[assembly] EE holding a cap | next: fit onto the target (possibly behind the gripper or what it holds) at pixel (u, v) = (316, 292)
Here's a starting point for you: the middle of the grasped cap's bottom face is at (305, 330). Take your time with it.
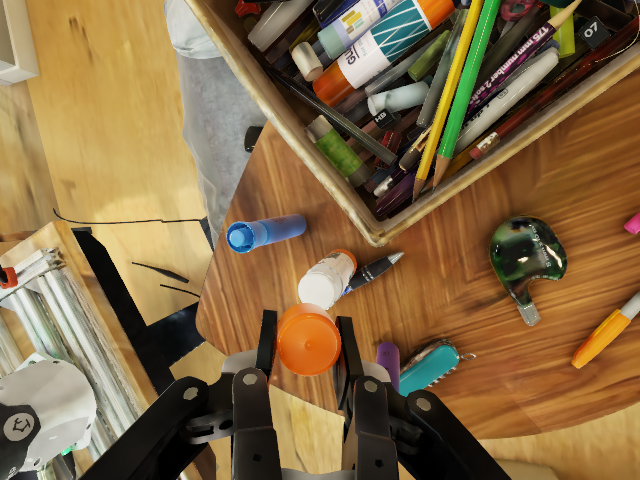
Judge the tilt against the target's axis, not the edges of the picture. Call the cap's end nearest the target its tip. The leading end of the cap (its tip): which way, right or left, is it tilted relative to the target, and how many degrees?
Left, 19.4°

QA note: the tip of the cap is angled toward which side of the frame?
Left

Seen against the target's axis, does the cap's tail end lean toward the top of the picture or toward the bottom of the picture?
up

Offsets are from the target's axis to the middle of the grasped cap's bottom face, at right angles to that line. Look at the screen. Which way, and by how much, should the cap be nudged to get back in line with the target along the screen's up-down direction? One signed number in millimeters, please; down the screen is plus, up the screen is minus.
-9 mm
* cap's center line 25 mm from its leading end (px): (311, 345)
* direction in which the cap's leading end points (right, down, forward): [-0.14, 0.00, 0.99]
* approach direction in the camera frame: [0.20, -0.11, 0.97]
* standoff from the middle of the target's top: 37 mm
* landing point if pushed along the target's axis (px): (320, 307)
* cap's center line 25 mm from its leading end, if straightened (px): (291, 352)
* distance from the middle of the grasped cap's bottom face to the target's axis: 9 mm
